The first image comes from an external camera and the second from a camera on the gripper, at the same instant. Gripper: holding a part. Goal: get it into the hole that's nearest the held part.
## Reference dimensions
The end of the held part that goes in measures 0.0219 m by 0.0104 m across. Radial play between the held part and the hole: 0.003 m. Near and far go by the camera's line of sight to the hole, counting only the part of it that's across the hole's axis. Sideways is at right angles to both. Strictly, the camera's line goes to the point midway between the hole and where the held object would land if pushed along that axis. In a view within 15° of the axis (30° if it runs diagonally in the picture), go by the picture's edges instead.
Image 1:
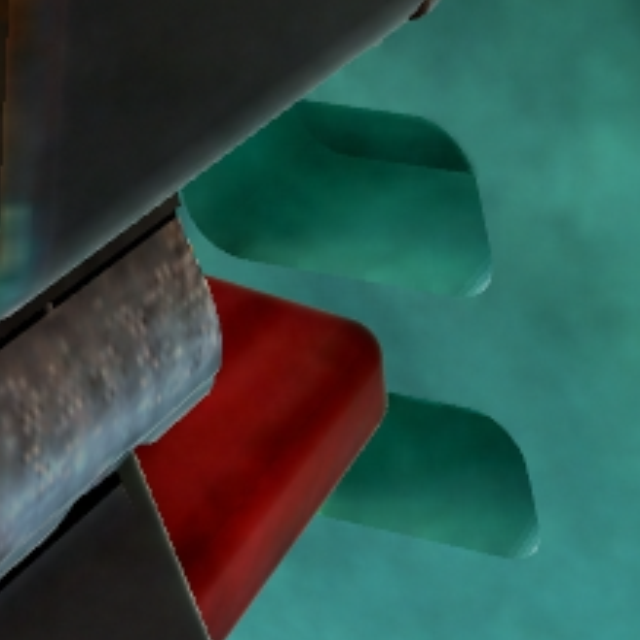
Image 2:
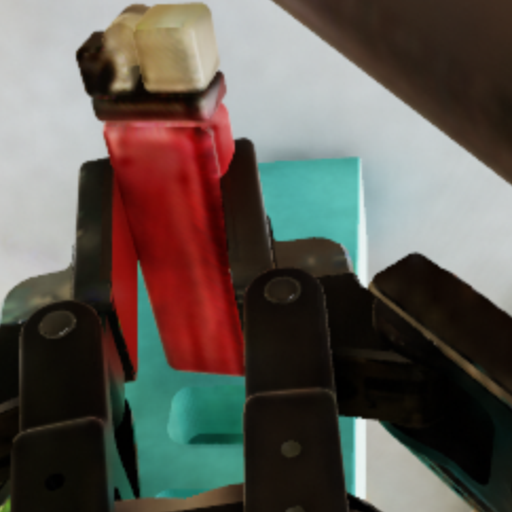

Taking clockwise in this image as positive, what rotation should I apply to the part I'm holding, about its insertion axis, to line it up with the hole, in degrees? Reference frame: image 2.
-10°

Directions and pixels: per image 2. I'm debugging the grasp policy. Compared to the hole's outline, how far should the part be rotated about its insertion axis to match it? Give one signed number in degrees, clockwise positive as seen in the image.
-10°

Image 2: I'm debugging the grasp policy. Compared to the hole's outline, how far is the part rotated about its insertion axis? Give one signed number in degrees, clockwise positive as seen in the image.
10°

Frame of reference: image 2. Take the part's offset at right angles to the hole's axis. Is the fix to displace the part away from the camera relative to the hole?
No

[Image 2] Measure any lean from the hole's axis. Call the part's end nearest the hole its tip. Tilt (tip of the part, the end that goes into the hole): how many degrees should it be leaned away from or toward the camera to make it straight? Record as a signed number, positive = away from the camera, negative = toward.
4°

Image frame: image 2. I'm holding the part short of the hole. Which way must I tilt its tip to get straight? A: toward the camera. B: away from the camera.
B
